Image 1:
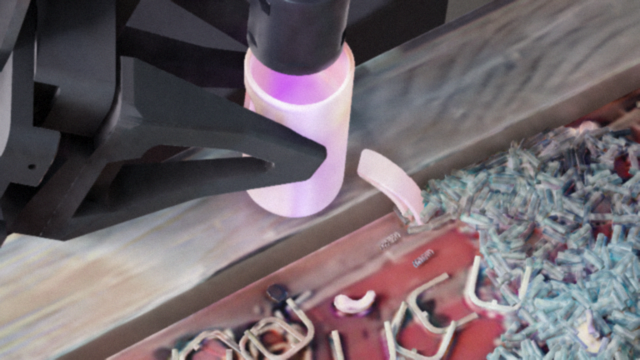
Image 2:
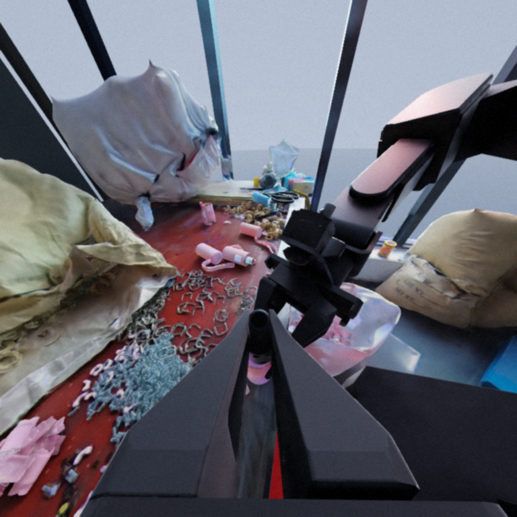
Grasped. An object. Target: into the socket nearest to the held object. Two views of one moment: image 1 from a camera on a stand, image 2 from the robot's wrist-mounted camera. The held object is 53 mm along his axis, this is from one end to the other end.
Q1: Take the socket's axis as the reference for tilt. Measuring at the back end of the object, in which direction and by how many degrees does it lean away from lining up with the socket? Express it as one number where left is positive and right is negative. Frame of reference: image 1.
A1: -2°
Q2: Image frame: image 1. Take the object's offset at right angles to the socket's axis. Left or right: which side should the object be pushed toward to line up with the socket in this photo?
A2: right
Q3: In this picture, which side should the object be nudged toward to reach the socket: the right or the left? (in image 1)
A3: It should be nudged toward the right.
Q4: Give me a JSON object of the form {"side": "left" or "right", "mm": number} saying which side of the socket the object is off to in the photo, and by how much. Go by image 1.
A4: {"side": "left", "mm": 2}
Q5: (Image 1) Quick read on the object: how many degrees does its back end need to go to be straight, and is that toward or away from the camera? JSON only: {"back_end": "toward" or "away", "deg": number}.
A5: {"back_end": "toward", "deg": 3}
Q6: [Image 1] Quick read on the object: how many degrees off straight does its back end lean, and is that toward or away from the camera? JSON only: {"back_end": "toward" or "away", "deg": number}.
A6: {"back_end": "away", "deg": 3}
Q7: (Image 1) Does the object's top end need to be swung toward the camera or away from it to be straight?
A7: The top end needs to be swung toward the camera.
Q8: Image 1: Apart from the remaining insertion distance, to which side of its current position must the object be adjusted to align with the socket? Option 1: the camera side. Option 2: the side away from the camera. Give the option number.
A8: 1
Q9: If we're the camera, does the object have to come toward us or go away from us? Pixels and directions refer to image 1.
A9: toward us
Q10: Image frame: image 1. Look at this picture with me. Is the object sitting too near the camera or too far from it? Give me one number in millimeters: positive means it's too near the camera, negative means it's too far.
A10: -2 mm
